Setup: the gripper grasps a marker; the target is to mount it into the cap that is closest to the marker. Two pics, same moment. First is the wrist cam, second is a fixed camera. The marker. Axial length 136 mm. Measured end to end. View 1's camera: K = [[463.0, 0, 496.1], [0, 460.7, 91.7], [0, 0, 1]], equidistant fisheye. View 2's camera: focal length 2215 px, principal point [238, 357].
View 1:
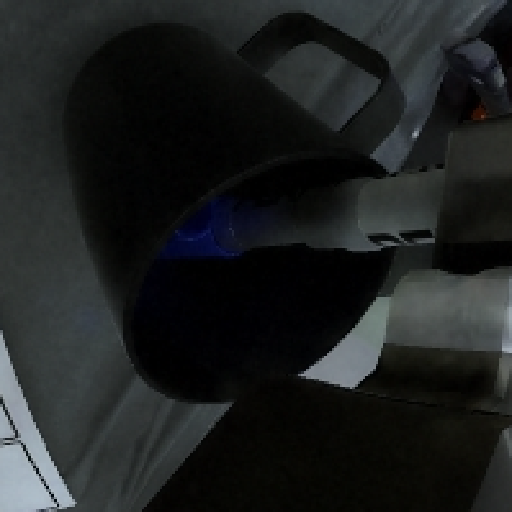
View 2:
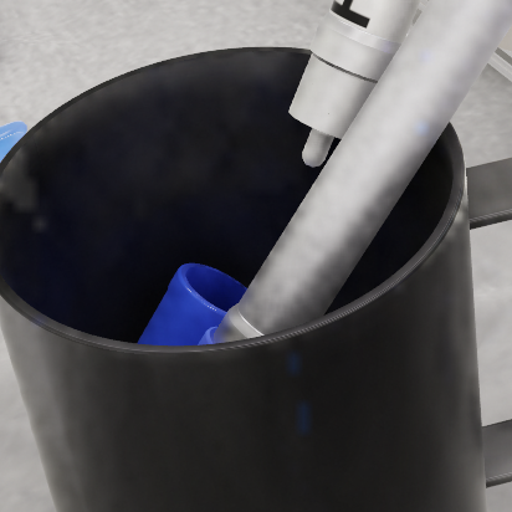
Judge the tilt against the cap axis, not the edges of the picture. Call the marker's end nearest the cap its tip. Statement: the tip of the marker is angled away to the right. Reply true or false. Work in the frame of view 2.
true

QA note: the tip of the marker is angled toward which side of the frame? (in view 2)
Right

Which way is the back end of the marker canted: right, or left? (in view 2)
It's canted left.

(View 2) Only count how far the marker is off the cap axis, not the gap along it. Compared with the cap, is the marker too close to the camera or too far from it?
Too close

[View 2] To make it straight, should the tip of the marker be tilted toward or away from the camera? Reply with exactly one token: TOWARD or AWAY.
AWAY

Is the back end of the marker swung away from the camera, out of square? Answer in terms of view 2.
Yes

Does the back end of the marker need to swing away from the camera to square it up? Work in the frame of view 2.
No
